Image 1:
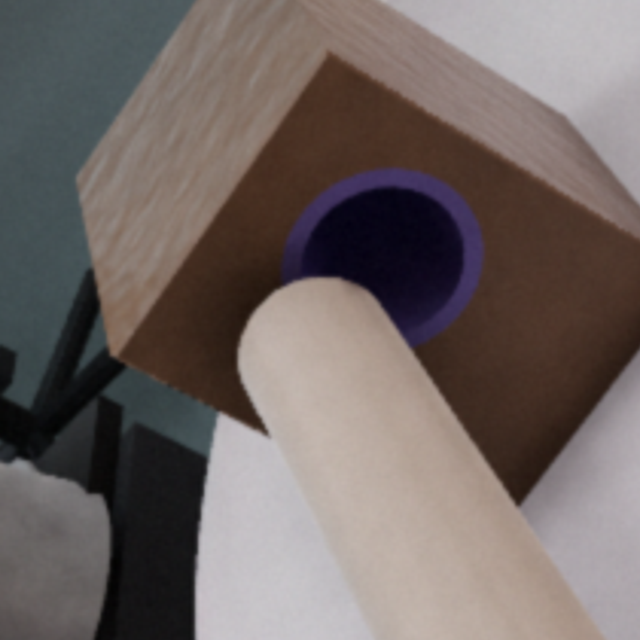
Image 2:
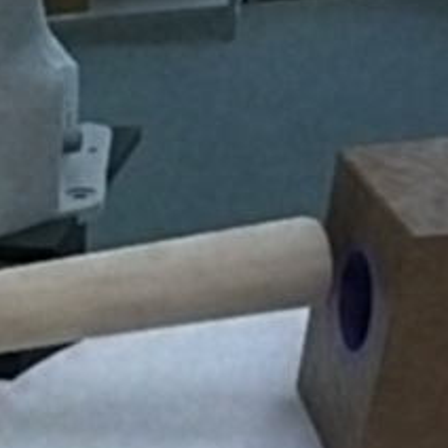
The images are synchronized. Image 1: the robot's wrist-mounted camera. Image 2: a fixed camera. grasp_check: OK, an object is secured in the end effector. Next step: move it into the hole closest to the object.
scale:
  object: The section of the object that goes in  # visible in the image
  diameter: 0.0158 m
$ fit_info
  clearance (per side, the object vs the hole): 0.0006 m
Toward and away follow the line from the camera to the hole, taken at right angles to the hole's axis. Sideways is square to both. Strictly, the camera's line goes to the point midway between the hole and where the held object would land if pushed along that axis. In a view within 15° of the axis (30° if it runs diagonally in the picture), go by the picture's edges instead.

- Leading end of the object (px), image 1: [308, 338]
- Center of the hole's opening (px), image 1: [383, 263]
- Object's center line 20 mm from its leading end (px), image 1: [370, 444]
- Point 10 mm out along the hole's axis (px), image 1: [405, 308]
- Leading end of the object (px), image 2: [321, 260]
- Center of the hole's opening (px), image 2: [354, 301]
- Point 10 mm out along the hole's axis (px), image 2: [284, 305]
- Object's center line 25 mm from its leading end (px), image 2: [158, 285]
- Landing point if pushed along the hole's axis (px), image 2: [342, 258]
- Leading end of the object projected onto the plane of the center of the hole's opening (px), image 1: [302, 324]

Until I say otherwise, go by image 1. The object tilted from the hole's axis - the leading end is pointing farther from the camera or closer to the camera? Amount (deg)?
4 degrees closer

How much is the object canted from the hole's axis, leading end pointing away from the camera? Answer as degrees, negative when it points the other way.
-4

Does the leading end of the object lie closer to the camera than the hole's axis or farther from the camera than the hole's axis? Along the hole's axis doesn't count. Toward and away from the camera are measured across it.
Farther

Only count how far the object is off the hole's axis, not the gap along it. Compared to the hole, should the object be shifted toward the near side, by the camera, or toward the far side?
Toward the near side, 3 mm.

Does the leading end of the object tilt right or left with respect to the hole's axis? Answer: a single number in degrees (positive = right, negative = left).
-5

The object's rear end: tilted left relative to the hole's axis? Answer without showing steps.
No
